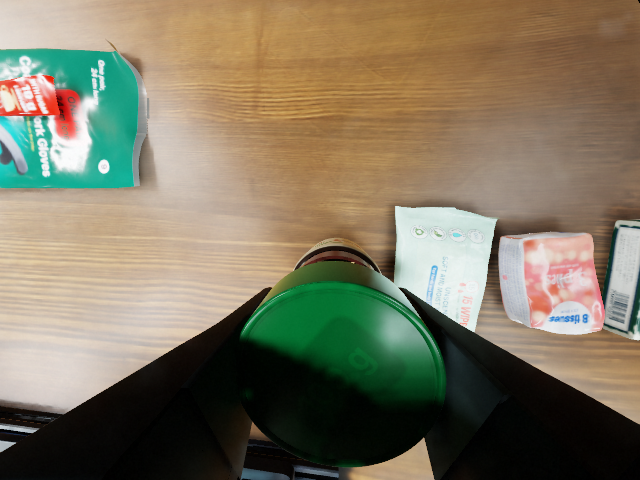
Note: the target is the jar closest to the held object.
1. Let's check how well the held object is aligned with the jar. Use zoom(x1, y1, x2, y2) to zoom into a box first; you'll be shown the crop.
zoom(200, 160, 500, 460)
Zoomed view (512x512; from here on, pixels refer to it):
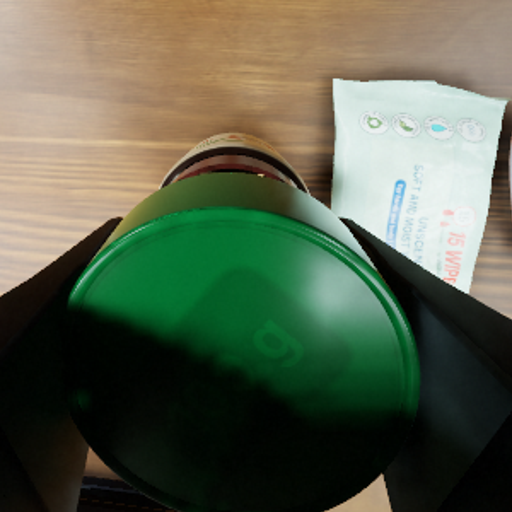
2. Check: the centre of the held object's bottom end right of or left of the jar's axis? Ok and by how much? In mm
Right, 1 mm
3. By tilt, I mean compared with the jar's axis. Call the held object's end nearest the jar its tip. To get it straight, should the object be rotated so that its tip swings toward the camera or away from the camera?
Away from the camera
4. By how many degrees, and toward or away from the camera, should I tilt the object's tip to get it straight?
4 degrees, away from the camera.
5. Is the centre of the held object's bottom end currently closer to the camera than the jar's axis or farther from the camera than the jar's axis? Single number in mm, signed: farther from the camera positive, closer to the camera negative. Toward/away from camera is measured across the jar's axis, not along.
0
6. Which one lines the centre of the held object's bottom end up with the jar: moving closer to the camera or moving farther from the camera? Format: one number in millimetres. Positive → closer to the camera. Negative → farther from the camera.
0
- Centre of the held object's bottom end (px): (230, 305)
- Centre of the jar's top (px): (230, 250)
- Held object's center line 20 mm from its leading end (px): (228, 378)
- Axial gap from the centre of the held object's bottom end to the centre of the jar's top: 29 mm
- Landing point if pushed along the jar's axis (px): (232, 251)
